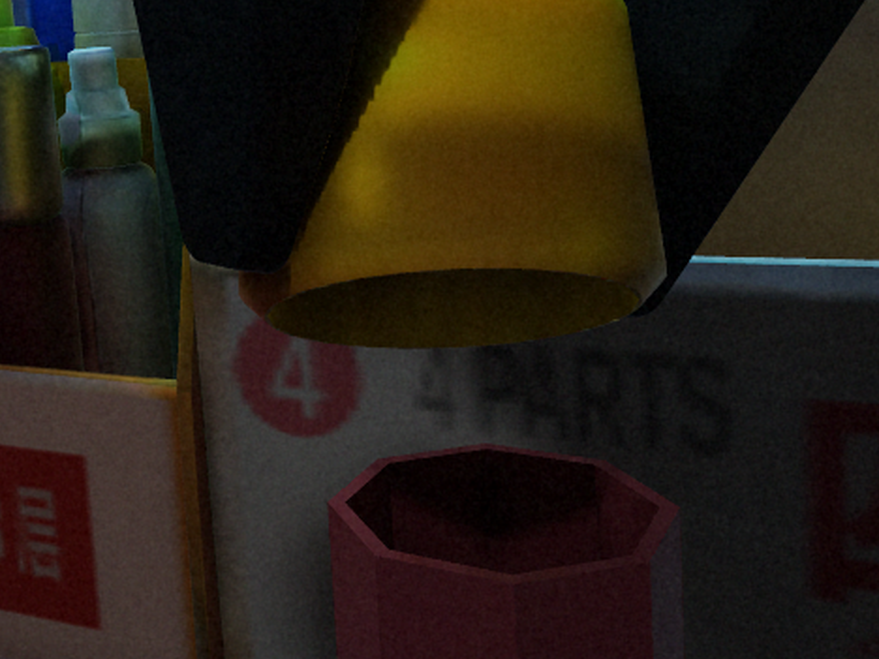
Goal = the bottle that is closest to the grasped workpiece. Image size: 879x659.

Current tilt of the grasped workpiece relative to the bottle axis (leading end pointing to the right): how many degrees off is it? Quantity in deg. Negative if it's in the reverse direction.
2

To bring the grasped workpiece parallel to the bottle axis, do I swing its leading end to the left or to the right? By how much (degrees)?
2° left

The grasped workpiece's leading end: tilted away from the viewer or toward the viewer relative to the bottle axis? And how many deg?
28° toward

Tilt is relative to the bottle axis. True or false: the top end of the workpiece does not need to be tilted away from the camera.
True

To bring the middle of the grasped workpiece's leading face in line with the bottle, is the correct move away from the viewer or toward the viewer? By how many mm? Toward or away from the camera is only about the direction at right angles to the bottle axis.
2.9 mm away

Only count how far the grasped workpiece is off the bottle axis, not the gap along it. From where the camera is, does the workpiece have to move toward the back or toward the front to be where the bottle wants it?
back
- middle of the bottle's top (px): (498, 504)
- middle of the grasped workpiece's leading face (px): (446, 313)
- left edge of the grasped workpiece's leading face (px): (248, 323)
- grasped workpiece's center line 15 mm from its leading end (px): (431, 143)
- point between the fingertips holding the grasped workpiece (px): (419, 290)

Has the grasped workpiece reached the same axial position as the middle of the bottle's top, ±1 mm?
no
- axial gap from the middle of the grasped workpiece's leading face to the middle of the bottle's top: 17.7 mm
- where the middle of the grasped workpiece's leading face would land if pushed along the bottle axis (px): (457, 517)
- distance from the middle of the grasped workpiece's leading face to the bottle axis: 4.4 mm
